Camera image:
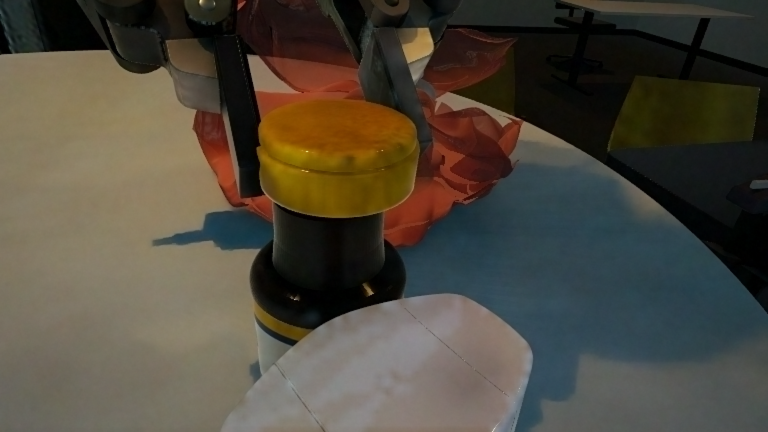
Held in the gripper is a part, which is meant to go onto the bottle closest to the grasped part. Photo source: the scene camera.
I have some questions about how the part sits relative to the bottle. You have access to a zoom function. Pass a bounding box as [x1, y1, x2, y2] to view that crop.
[200, 100, 420, 320]
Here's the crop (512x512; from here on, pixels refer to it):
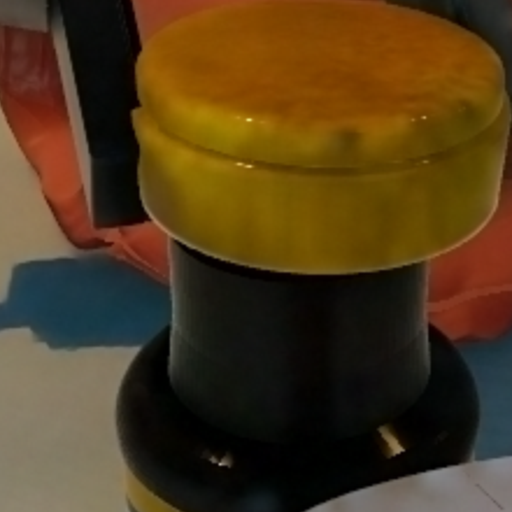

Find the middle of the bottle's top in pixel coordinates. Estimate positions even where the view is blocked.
(300, 213)

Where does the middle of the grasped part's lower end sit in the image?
(321, 180)

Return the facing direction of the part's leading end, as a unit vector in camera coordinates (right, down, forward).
[-0.06, 0.85, 0.52]

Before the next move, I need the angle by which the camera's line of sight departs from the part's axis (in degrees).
63 degrees

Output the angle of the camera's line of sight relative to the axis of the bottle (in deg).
62 degrees

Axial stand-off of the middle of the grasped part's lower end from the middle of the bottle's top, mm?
7.2 mm

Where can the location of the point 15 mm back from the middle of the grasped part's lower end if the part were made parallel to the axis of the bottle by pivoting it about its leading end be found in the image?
(322, 54)

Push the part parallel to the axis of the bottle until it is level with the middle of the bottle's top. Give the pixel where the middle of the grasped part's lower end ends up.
(321, 236)

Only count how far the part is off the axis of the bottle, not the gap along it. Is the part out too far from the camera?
No

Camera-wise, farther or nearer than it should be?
Nearer

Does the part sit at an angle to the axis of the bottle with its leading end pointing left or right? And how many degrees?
0 degrees
